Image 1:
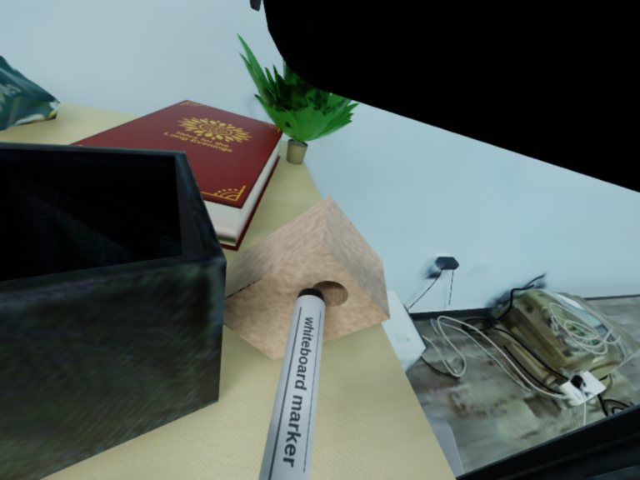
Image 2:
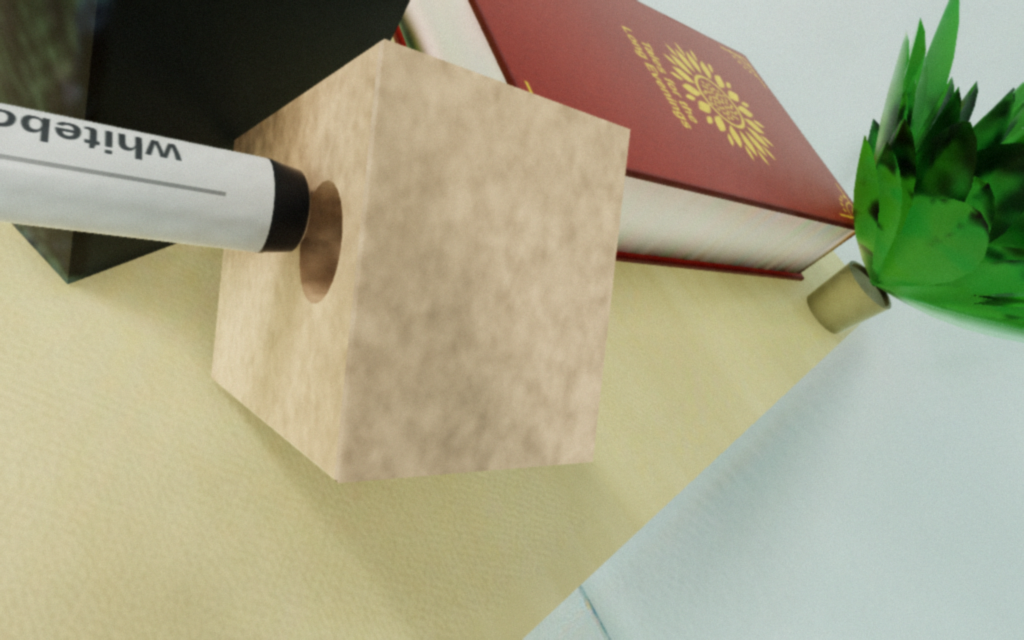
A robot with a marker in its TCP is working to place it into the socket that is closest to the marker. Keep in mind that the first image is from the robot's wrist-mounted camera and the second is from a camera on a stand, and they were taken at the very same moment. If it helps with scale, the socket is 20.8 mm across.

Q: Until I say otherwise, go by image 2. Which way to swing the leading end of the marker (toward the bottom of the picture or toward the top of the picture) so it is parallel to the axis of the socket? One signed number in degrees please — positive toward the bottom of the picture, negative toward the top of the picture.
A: 1
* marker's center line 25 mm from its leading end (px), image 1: [305, 336]
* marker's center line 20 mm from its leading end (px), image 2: [172, 191]
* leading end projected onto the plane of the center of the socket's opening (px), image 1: [311, 293]
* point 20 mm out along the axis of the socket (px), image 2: [187, 222]
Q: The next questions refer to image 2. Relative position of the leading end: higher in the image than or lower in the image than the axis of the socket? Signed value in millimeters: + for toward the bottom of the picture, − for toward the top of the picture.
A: -4.6
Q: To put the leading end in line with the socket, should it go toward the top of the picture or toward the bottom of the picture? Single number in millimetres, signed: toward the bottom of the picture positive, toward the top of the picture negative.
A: 4.6
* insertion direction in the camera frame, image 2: [0.80, 0.07, 0.59]
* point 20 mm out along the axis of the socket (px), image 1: [326, 325]
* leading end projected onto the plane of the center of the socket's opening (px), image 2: [307, 213]
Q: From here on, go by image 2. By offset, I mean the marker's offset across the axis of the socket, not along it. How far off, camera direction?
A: 8.7 mm too far from the camera.
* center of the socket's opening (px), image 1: [329, 294]
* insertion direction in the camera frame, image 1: [0.10, -0.59, 0.80]
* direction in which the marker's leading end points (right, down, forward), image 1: [0.09, -0.59, 0.80]
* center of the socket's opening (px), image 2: [319, 242]
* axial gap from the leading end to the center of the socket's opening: 1.4 mm
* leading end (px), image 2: [299, 211]
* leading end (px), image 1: [311, 295]
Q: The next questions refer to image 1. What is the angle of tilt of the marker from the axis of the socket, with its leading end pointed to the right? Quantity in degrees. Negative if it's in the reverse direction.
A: -1
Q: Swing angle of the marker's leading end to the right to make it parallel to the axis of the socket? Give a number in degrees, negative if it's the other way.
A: 1
